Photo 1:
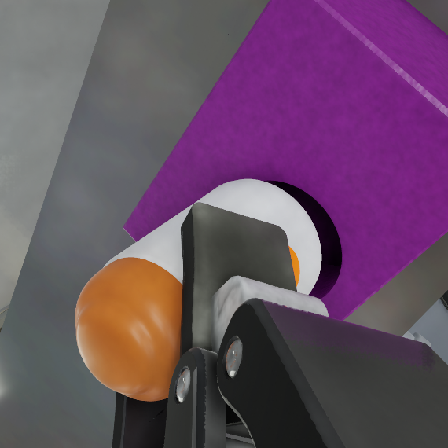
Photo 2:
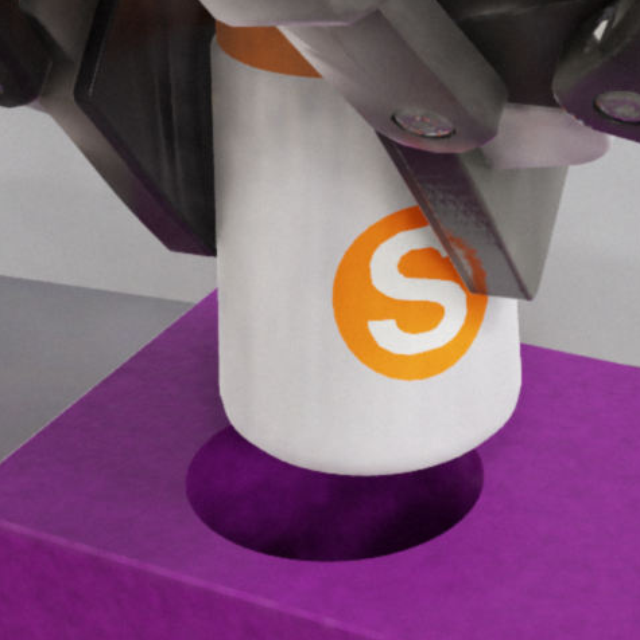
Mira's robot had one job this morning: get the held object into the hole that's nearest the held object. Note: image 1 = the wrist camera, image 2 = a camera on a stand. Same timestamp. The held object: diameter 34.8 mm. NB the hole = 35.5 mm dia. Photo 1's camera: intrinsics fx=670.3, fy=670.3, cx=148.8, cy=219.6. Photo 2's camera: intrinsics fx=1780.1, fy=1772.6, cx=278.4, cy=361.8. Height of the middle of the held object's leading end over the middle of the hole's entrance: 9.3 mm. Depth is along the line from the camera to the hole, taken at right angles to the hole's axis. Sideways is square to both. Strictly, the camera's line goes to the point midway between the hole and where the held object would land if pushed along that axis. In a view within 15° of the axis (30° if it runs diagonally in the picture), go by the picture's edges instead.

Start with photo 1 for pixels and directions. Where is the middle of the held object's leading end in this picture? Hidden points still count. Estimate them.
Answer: (261, 241)

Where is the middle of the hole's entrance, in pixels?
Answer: (277, 244)

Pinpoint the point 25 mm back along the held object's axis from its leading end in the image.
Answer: (206, 281)

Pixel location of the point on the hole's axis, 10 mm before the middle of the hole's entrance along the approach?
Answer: (258, 258)

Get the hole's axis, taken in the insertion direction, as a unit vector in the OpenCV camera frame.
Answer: [0.62, -0.33, 0.71]

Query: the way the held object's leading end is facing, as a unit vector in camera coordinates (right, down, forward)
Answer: [0.61, -0.34, 0.71]

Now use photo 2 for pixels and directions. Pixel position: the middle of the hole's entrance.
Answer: (334, 474)

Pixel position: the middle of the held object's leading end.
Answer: (370, 404)

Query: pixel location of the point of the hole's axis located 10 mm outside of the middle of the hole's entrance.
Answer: (331, 402)

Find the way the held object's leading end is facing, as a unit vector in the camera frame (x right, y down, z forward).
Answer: [0.06, 0.87, 0.50]

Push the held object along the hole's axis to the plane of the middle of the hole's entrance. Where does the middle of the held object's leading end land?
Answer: (372, 471)

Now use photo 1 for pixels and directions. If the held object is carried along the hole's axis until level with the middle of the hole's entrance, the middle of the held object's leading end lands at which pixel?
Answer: (279, 229)

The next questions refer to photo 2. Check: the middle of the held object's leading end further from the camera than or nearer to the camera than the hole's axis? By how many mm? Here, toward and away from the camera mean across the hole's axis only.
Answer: 0.4 mm further

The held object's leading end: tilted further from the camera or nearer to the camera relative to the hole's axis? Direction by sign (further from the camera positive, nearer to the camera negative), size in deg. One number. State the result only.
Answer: 1

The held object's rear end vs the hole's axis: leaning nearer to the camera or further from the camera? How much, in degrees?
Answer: 1° nearer

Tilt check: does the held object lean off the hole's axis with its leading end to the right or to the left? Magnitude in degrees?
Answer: 0°
